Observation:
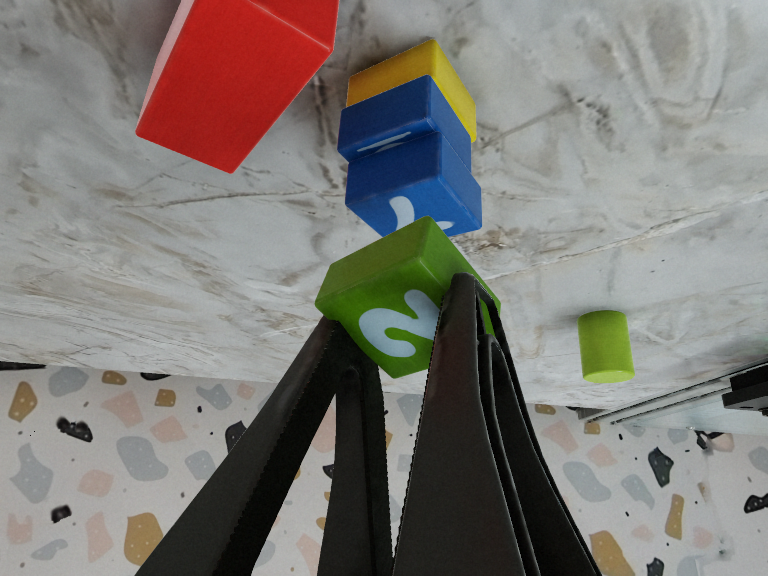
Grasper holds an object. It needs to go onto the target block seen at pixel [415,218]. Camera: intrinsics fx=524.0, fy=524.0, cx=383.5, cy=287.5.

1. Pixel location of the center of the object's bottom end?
(415, 282)
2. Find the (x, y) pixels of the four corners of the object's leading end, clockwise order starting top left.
(328, 262), (429, 210), (503, 301), (403, 337)
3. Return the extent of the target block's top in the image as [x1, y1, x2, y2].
[342, 176, 484, 251]
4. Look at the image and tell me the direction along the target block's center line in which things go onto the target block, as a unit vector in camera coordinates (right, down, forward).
[0.05, -0.91, 0.40]
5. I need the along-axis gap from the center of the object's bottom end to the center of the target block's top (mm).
24.4
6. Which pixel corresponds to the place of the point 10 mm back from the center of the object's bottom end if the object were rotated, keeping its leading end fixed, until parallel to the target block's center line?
(413, 323)
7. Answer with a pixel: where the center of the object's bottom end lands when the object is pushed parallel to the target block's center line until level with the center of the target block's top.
(417, 191)
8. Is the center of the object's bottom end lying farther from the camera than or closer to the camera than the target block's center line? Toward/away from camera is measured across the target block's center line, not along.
Closer
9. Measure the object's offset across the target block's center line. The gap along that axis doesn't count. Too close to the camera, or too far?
Too close.
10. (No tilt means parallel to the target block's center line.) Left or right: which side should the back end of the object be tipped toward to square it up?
Right
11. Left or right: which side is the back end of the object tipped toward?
Left
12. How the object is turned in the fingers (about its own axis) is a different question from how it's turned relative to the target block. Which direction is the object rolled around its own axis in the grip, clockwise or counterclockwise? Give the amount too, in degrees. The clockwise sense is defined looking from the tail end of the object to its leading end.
11° counterclockwise
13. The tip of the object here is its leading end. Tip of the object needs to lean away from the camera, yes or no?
No
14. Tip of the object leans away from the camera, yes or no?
Yes
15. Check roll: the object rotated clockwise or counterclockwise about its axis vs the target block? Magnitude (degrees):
10° counterclockwise
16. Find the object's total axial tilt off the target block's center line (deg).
23
